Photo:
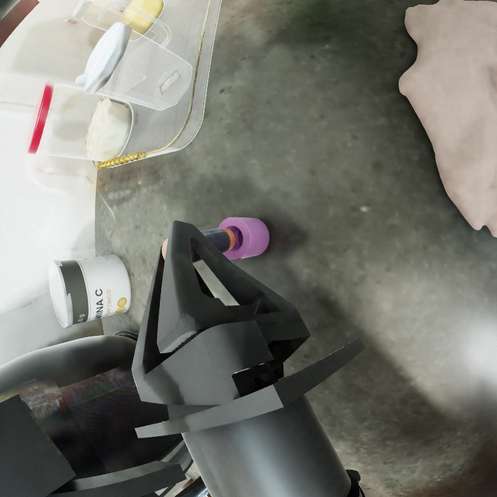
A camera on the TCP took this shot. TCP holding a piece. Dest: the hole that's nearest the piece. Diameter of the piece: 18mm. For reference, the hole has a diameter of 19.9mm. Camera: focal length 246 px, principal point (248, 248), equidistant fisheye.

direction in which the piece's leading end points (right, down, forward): [0.44, -0.16, 0.88]
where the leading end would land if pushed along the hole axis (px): (231, 238)
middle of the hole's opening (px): (232, 238)
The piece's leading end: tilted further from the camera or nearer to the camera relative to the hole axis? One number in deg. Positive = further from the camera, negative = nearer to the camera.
5
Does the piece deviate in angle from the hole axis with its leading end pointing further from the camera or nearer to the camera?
further
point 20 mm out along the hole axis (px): (215, 240)
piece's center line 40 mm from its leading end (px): (191, 247)
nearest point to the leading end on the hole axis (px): (226, 239)
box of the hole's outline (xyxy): [221, 225, 242, 251]
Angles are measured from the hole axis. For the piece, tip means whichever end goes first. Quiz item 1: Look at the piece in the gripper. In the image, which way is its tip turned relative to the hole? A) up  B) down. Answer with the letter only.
A
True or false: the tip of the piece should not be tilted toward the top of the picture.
True
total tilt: 7°
